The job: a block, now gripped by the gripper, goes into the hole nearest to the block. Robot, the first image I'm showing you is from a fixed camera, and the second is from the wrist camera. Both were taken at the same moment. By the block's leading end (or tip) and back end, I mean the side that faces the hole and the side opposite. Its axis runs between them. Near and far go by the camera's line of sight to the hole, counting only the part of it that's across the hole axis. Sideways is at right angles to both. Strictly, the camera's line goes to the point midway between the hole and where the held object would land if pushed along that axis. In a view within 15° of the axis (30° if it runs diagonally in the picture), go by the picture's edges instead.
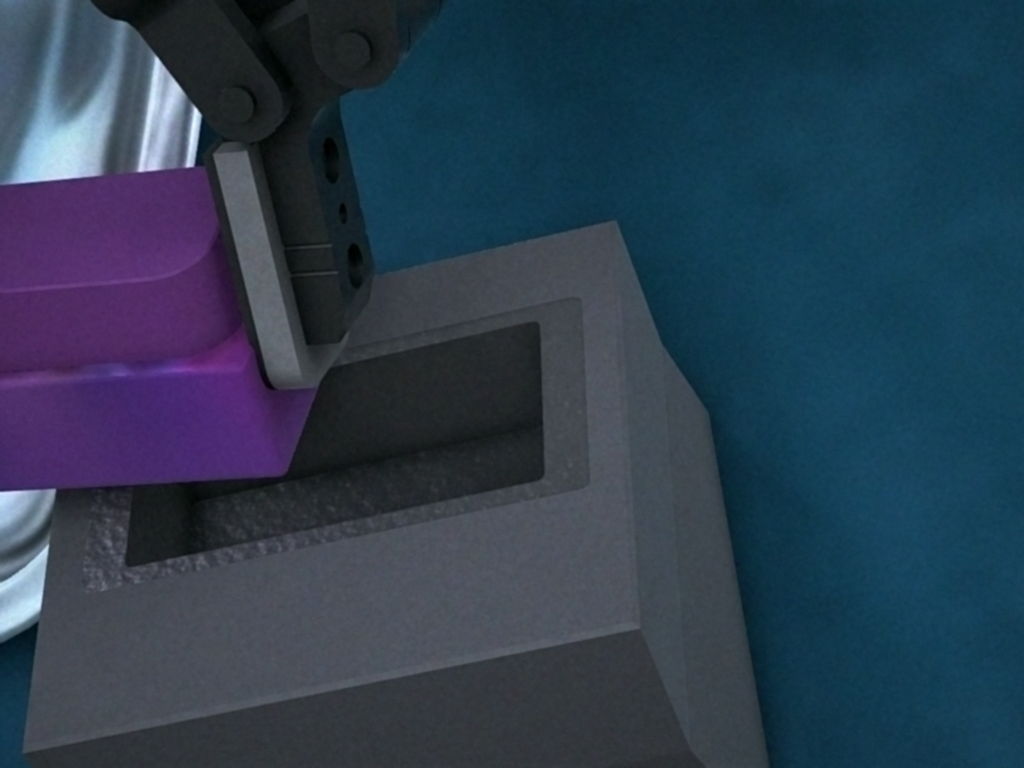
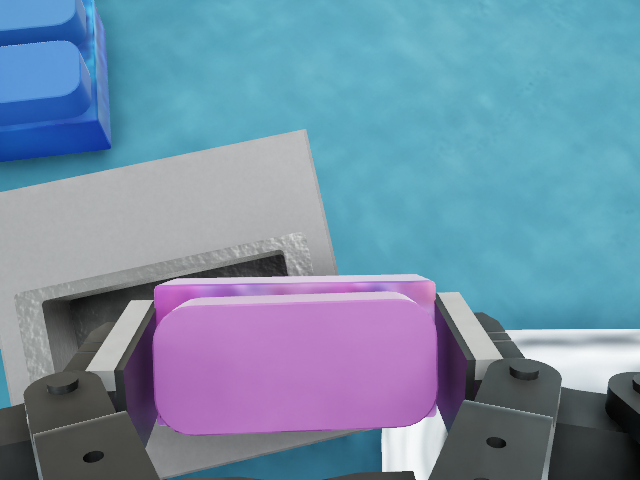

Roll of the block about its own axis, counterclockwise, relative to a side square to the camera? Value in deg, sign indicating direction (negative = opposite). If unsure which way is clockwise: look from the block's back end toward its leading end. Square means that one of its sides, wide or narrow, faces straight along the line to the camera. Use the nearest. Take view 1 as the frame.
-33

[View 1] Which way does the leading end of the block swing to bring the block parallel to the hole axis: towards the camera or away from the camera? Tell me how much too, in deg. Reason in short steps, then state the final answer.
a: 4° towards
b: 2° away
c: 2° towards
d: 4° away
If it were straight, the block would be seen about 50° from end-on
It's seen about 54° from end-on
Its back end leans 54 - 50 = 4° away from the camera, so its leading end points towards the camera
Final answer: d

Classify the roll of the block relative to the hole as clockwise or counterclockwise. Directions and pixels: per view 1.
clockwise

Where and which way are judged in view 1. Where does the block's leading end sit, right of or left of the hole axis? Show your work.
Leading end at [124, 418], hole at [334, 442]
Gap along the axis ≈ 7.6 mm
Pushed straight in, it lands at [143, 452]
Its miss has a component of 173.9 px left
Scale that way ≈ 6.73 px/mm
Offset = 173.9 / 6.73 = 25.8 mm
Final answer: left

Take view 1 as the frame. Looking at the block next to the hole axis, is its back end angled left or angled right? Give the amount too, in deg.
right, 3°

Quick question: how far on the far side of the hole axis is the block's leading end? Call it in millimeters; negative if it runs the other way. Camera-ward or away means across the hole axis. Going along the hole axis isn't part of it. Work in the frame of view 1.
18.0
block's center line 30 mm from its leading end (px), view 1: [52, 264]
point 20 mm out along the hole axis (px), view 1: [289, 350]
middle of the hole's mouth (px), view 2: [175, 336]
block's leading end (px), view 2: [297, 337]
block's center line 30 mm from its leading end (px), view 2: [299, 361]
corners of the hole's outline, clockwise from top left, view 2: [40, 301], [282, 248], [309, 370], [65, 426]
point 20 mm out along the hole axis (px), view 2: [161, 341]
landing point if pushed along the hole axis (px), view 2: [297, 335]

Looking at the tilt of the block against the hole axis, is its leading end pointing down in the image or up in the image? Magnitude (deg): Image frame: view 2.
up, 5°

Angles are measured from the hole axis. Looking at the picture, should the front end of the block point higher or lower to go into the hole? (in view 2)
lower
